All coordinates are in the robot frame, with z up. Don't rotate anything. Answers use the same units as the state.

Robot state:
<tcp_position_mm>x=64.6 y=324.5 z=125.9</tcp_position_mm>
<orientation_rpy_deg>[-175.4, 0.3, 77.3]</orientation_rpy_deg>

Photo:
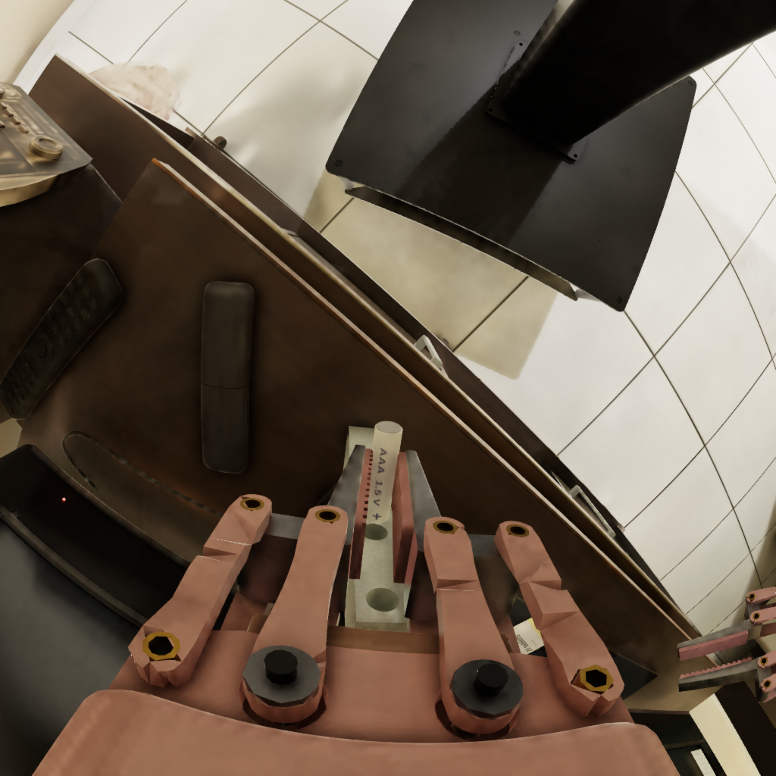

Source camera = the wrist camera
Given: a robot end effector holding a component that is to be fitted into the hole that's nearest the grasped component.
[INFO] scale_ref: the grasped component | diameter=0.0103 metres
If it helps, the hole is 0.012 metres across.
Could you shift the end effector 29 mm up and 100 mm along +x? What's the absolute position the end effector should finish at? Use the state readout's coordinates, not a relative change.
x=164.6 y=324.5 z=154.9
